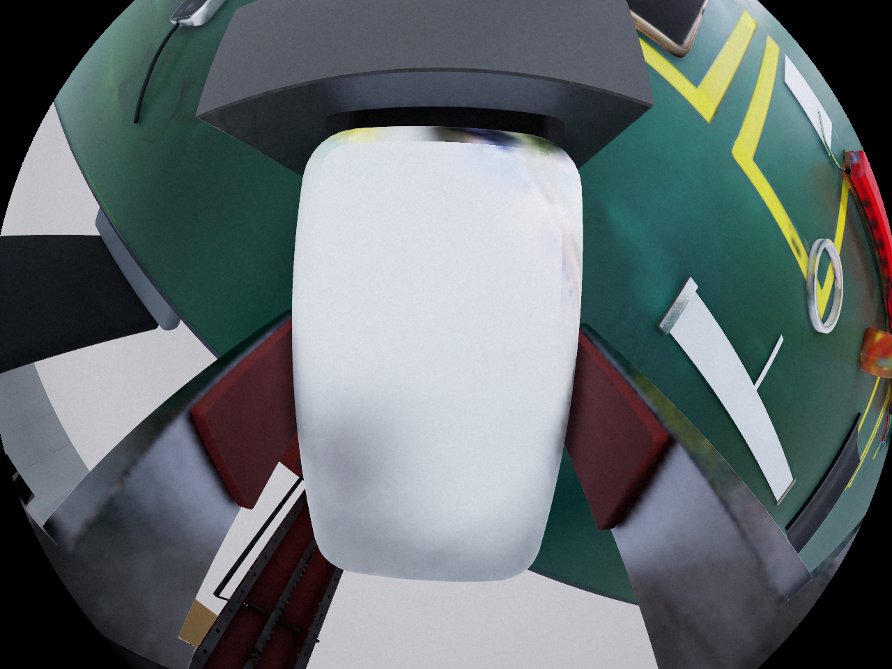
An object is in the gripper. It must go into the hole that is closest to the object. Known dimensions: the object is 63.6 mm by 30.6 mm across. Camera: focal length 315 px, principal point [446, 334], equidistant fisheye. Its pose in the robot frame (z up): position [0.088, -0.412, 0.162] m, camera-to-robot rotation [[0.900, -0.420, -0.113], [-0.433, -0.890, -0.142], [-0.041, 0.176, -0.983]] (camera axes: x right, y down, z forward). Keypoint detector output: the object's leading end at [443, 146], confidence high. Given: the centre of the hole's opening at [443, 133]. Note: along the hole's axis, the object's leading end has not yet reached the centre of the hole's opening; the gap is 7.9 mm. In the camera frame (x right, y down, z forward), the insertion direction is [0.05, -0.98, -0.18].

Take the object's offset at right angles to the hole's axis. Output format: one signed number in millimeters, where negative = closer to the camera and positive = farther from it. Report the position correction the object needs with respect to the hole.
8.4
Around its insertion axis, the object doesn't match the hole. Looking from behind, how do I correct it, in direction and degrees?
Counter-clockwise by 2°
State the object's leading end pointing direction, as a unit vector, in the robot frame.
[0.47, 0.88, -0.07]
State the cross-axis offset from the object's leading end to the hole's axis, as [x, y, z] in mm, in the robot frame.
[-0.7, 0.4, -8.4]
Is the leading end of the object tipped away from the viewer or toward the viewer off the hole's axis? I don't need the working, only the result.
away
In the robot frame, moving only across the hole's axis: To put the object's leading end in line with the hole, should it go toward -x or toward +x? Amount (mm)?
0.7 mm -x
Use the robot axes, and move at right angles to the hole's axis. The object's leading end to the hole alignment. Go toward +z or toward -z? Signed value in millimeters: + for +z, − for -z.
-8.4
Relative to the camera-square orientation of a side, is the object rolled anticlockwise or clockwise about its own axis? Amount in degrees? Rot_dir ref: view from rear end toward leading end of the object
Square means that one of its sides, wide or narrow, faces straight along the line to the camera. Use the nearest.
2 deg anticlockwise
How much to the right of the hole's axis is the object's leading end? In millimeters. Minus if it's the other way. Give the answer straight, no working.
0.2
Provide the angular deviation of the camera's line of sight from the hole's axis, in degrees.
64
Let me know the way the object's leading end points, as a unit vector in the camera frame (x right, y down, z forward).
[0.05, -0.99, -0.11]
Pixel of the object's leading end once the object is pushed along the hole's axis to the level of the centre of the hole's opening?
[445, 120]
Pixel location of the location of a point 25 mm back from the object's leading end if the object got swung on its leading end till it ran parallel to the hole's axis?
[439, 240]
